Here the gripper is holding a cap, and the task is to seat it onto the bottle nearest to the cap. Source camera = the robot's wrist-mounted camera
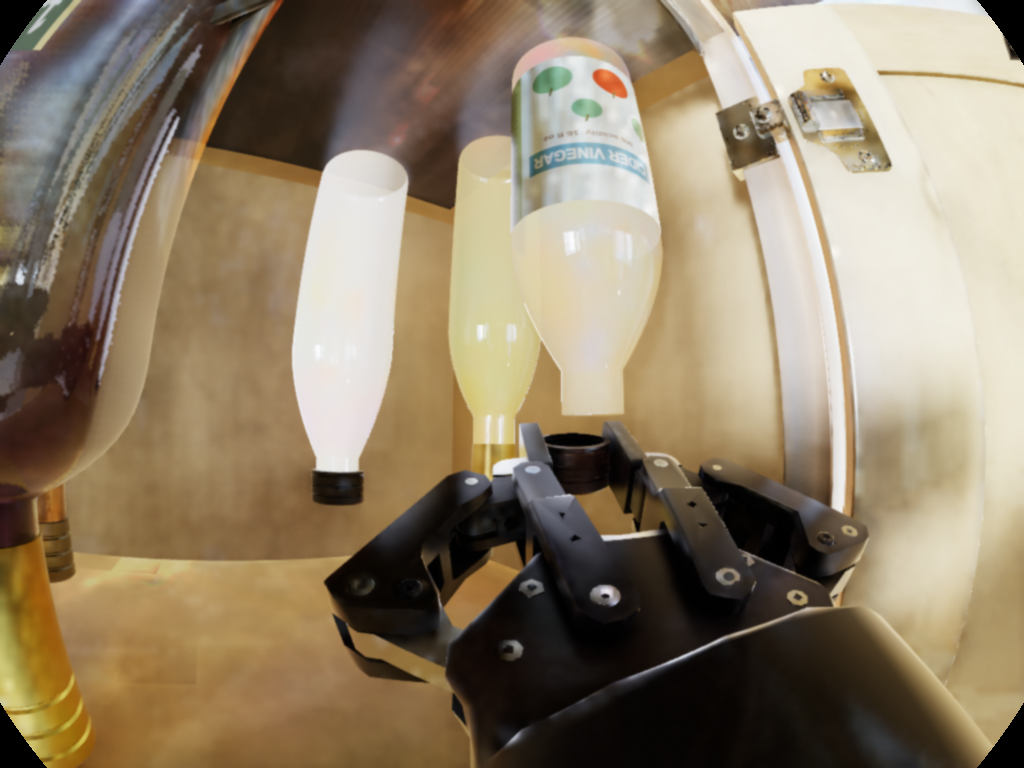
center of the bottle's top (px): (592, 414)
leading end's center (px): (573, 439)
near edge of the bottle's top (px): (593, 412)
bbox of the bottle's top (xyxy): [562, 412, 624, 416]
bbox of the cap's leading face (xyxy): [535, 432, 611, 448]
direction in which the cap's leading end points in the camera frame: [-0.01, -1.00, -0.08]
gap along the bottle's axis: 9.9 mm
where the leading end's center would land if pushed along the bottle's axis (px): (573, 414)
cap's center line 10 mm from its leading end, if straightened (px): (573, 465)
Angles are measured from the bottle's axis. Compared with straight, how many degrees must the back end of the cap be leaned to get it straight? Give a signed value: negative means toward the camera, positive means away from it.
-12°
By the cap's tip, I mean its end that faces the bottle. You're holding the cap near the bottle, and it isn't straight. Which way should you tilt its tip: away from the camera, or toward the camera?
away
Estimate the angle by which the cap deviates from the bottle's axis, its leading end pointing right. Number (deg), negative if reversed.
1
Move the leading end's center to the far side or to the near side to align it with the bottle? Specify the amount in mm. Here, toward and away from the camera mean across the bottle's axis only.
Can't tell exactly from this view: probably between 11.0 mm to the near side and 15.0 mm to the far side. A closer look or another angle would help.
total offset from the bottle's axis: 8.4 mm
